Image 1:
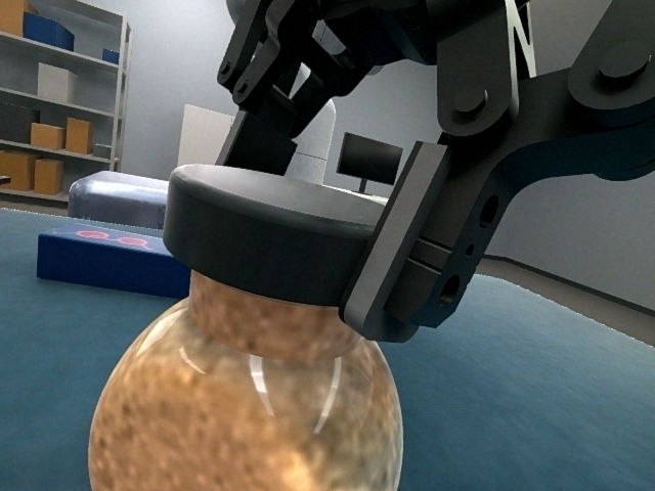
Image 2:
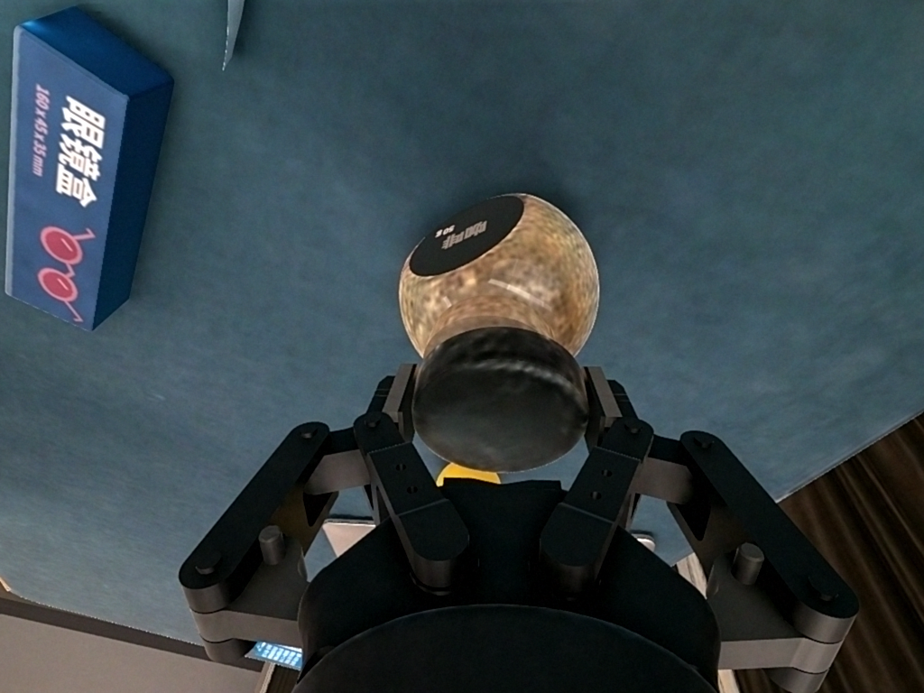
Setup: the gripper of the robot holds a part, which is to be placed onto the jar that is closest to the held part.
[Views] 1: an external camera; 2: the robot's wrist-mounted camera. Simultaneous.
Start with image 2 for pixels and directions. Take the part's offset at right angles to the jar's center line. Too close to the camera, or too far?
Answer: Too far.

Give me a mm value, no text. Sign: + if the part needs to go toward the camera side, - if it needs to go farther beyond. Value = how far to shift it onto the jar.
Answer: 3.8

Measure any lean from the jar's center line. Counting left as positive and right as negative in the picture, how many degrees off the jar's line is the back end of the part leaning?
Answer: -3°

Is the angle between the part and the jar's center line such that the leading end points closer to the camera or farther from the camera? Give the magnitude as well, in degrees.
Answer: 1 degree closer
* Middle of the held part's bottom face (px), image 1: [290, 251]
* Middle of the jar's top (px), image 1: [289, 268]
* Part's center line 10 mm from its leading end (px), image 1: [298, 216]
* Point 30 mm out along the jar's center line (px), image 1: [309, 167]
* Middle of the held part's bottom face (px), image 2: [499, 390]
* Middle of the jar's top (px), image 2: [490, 370]
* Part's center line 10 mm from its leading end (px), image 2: [499, 410]
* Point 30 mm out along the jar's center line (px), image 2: [484, 429]
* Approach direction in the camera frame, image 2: [0.11, -0.64, 0.76]
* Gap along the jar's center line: 6.7 mm
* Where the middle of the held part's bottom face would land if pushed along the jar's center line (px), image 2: [499, 378]
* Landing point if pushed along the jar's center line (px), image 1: [285, 273]

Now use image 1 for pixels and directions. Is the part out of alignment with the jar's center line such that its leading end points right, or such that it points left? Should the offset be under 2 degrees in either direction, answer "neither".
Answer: neither
